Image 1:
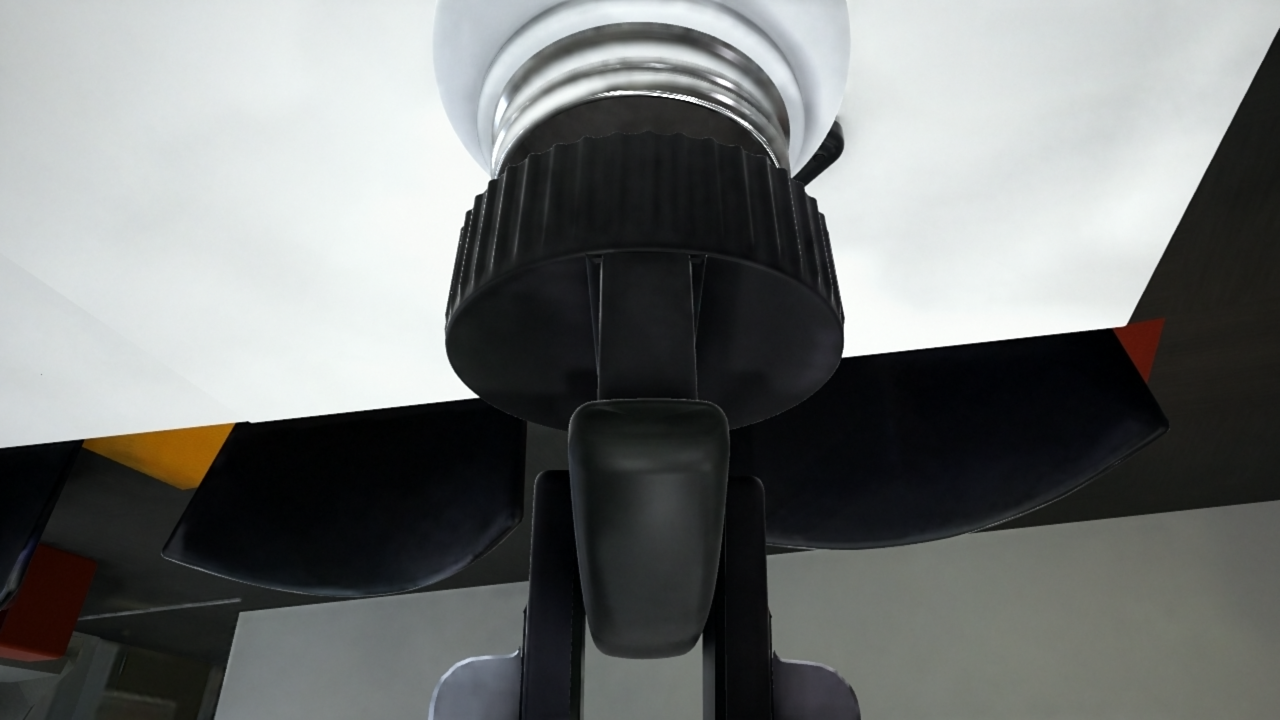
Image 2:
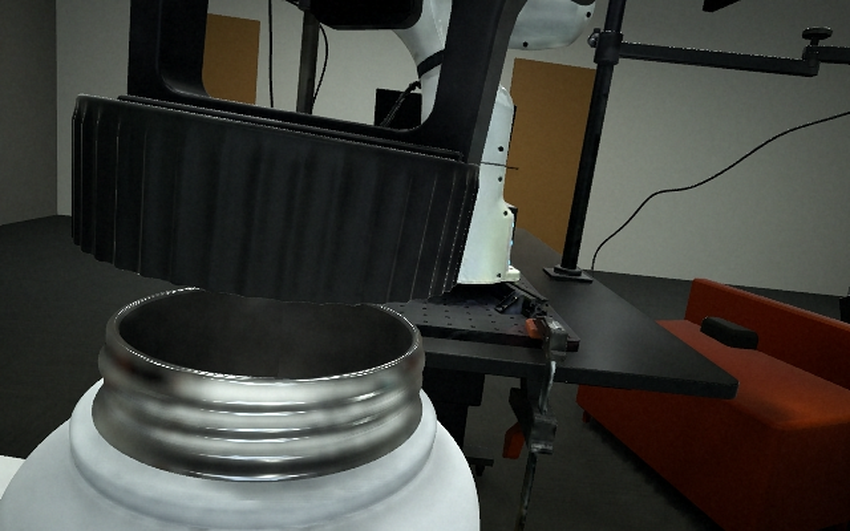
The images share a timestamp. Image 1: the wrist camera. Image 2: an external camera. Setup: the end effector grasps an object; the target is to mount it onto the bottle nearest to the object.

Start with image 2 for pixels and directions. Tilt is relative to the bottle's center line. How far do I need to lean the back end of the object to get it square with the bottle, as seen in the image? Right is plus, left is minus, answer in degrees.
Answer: -2°
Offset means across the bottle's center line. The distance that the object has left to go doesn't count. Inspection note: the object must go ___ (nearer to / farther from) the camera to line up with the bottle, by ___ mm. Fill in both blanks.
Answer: Nearer to, 1.0 mm
